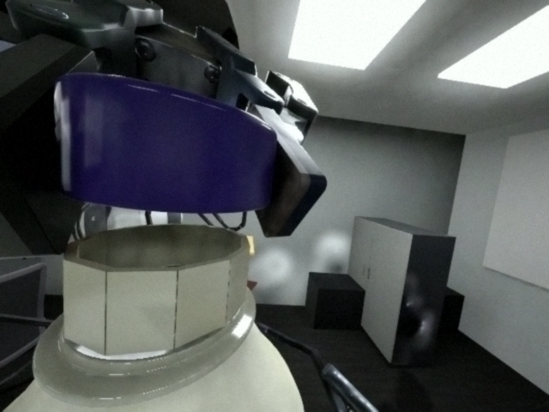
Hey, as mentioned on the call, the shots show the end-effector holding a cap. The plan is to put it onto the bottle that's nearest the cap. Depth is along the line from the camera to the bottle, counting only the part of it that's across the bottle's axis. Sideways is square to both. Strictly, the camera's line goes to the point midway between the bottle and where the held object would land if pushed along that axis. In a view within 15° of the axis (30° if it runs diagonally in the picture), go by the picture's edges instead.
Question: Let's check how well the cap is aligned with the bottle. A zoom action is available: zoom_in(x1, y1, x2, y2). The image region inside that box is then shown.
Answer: zoom_in(10, 0, 340, 330)
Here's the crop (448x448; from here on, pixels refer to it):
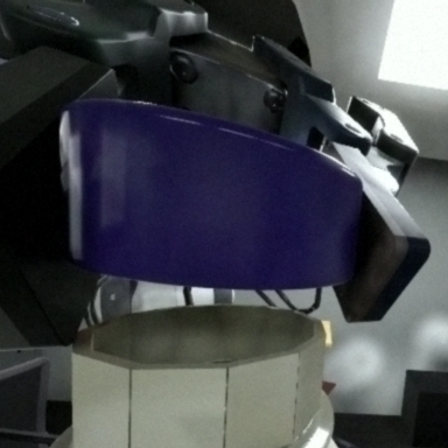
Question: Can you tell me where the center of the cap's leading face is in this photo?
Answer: [239, 262]
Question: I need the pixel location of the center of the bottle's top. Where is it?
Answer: [224, 324]
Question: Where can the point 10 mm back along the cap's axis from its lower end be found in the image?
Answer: [243, 203]
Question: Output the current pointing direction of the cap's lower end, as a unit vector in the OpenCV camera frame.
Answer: [-0.14, 0.97, 0.19]
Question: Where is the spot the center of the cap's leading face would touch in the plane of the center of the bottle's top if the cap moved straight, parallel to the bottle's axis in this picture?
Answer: [236, 321]
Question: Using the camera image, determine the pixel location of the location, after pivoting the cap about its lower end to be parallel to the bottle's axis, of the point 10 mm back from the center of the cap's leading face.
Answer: [242, 204]
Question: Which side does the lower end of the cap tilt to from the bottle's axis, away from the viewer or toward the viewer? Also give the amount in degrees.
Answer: 6° away
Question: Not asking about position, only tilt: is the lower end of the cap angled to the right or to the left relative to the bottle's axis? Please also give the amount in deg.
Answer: 0°
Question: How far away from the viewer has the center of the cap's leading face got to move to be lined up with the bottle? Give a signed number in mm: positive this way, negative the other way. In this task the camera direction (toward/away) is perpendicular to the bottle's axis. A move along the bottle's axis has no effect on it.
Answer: -1.3
